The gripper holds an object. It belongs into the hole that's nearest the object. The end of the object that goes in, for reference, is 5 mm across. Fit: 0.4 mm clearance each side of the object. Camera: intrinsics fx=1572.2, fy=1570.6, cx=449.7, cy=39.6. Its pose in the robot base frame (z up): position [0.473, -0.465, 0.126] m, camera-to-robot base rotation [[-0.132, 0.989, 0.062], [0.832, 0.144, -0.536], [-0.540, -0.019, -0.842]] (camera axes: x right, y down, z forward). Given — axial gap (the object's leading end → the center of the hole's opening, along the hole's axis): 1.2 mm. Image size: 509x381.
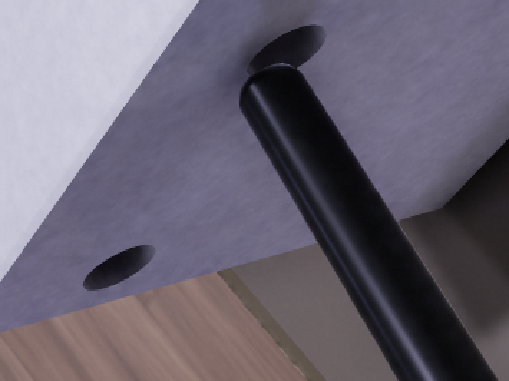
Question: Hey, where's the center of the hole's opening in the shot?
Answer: x=287, y=53
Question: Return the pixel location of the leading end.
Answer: x=264, y=81
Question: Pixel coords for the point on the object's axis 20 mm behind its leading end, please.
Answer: x=420, y=334
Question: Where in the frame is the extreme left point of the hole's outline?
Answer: x=247, y=77
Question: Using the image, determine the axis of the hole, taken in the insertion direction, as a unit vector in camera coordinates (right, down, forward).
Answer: [-0.52, -0.78, 0.35]
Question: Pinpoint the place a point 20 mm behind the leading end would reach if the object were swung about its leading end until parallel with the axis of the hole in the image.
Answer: x=425, y=346
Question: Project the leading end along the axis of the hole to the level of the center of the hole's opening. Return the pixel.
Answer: x=256, y=67
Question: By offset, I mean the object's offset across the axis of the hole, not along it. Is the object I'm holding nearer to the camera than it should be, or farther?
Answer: It's nearer than it should be.
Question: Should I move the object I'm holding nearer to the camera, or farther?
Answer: I should move it farther.
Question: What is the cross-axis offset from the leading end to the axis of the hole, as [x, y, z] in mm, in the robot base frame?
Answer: [-1.1, 1.0, -1.7]
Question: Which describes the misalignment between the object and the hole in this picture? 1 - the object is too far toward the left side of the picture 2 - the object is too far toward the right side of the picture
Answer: 1
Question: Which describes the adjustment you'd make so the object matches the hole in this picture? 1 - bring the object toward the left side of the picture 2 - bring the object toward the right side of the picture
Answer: 2
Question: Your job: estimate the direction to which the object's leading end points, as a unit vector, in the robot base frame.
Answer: [-0.62, -0.78, -0.11]
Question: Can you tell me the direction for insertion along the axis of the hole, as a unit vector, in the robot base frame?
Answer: [-0.68, -0.73, 0.00]
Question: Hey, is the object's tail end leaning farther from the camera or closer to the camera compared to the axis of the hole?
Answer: Closer
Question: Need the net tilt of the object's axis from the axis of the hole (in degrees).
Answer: 8°
